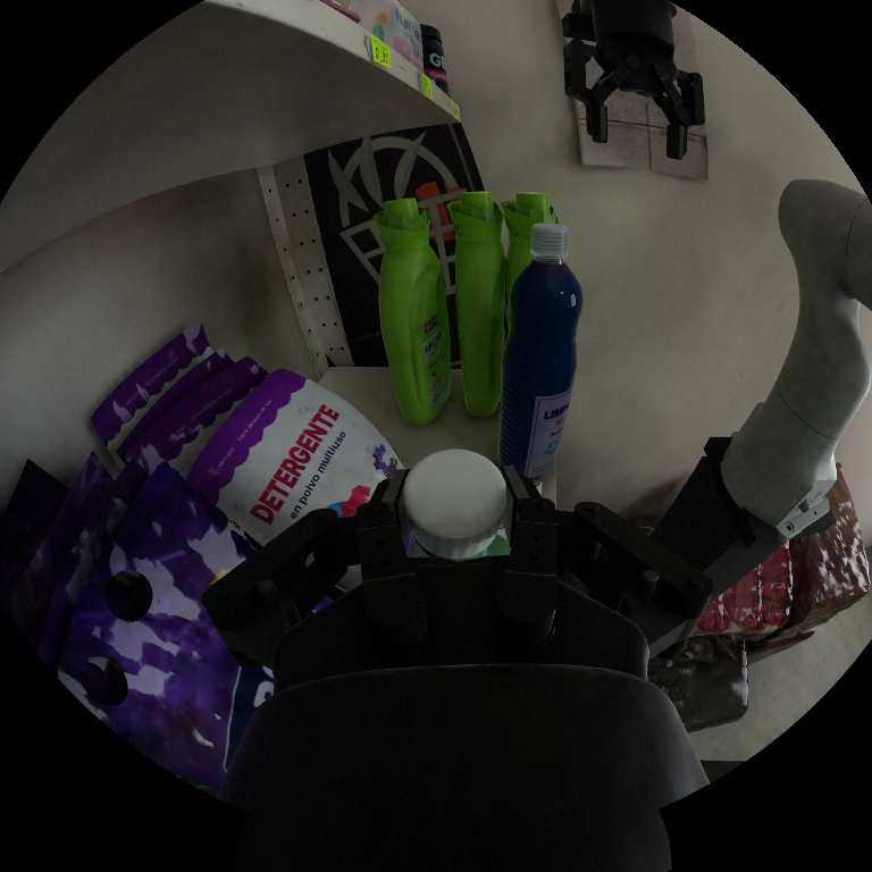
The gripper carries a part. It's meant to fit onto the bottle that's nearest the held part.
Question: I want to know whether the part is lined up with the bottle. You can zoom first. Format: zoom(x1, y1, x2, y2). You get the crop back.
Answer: zoom(370, 440, 530, 600)
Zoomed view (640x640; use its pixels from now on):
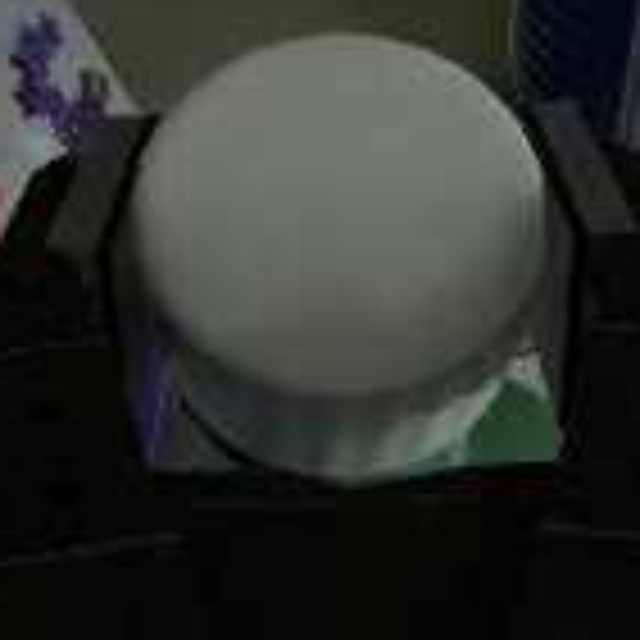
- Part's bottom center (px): (340, 312)
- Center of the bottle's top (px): (319, 346)
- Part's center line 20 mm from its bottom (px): (341, 251)
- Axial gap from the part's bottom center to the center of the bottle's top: 8 mm
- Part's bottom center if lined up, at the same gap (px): (315, 313)
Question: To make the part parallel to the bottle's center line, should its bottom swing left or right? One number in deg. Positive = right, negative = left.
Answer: 2
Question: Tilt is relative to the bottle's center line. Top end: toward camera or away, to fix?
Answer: away
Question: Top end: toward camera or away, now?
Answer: toward
